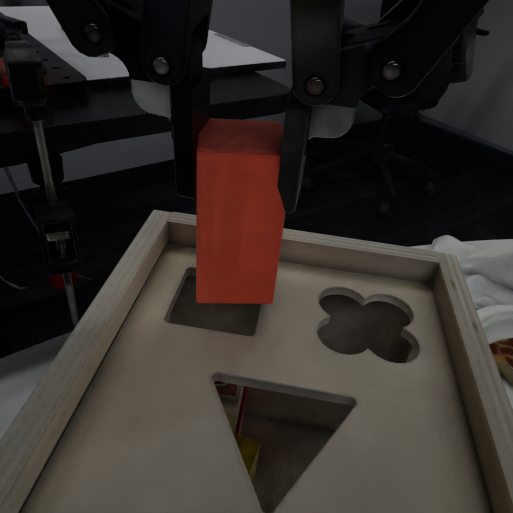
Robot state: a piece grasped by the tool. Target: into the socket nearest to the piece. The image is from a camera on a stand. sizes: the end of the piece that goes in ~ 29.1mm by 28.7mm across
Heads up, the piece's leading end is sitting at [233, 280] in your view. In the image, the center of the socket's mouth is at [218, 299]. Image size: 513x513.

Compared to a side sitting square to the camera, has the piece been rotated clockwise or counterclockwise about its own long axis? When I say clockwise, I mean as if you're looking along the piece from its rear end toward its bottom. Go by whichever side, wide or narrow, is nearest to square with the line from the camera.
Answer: counterclockwise

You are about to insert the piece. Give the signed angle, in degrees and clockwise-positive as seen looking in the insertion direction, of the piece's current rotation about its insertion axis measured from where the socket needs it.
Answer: -13°

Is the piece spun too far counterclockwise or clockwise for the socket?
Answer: Counterclockwise

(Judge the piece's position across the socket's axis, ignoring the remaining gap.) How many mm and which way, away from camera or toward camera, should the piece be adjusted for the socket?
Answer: 1.7 mm toward the camera.

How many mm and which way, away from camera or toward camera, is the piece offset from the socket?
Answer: 1.7 mm away from the camera.

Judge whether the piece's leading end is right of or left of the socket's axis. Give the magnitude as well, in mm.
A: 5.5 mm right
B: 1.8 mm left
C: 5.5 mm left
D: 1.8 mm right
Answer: A

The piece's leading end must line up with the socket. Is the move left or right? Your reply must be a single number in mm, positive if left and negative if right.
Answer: 5.5

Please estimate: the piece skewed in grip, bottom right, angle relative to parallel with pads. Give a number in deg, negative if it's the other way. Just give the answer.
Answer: 0

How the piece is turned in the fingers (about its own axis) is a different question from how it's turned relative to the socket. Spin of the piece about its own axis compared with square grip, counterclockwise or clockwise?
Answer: counterclockwise
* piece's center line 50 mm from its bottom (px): [240, 163]
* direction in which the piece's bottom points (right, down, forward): [-0.07, 0.81, 0.58]
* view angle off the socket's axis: 49°
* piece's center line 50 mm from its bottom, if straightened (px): [242, 163]
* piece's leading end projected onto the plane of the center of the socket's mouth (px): [231, 297]
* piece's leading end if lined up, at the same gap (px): [219, 282]
